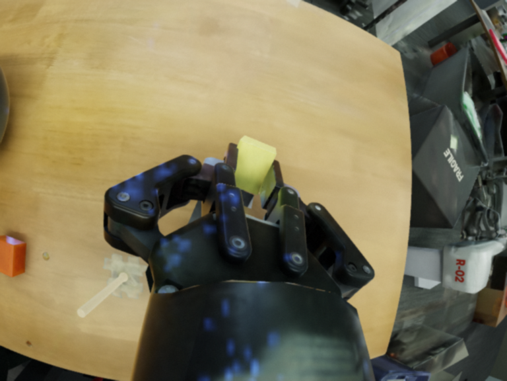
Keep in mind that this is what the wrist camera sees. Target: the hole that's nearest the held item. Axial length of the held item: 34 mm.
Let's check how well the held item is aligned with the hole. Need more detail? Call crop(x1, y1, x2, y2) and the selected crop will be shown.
crop(180, 120, 290, 230)
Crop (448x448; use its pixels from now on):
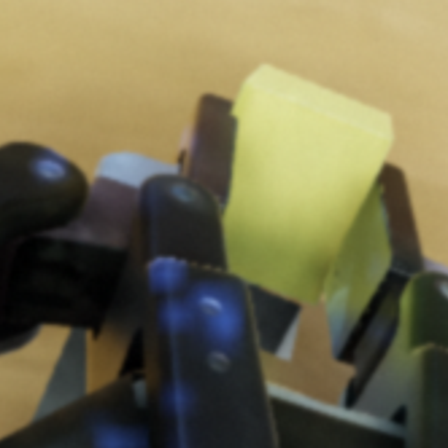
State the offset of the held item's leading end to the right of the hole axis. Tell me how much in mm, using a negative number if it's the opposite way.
0.5
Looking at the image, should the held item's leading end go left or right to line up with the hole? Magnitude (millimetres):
left, 0.5 mm
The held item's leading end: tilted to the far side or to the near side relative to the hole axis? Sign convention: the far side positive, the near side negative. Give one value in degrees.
-1
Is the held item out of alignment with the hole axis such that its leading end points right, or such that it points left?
right
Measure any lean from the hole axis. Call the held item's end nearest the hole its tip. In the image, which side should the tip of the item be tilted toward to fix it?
Left
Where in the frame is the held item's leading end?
(254, 259)
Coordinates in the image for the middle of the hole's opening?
(228, 303)
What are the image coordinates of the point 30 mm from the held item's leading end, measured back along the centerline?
(315, 116)
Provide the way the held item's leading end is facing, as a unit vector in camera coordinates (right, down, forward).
[-0.39, 0.87, 0.32]
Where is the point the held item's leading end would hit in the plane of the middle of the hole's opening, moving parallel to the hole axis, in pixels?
(229, 306)
